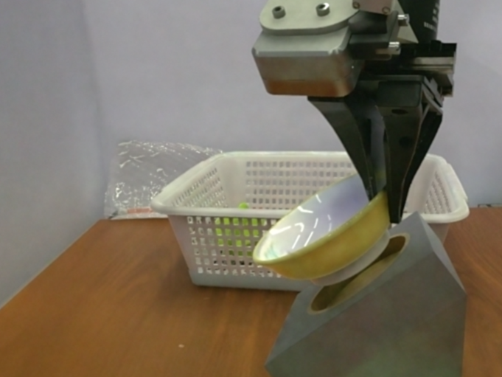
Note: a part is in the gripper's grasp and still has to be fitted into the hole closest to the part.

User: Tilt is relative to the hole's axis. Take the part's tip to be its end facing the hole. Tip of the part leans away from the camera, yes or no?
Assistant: Yes

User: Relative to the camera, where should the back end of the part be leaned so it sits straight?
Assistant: Away from the camera

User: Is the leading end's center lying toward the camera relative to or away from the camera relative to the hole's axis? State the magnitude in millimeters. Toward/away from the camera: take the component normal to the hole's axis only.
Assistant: Can't tell exactly from this view: somewhere between 15.0 mm toward and 1.0 mm toward. I'd look again from closer, or from another side.

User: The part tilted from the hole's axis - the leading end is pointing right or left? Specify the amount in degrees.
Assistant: Left, 4°

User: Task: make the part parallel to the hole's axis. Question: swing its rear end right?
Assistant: No

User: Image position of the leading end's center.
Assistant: (350, 256)

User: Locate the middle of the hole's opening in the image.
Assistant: (357, 272)

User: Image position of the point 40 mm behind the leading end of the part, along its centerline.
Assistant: (321, 213)

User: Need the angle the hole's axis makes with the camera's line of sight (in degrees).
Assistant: 77°

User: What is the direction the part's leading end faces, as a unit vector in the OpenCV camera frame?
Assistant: [0.54, 0.83, 0.16]

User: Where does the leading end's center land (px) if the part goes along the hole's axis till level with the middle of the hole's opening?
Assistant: (360, 270)

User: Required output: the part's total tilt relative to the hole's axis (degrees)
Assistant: 11°
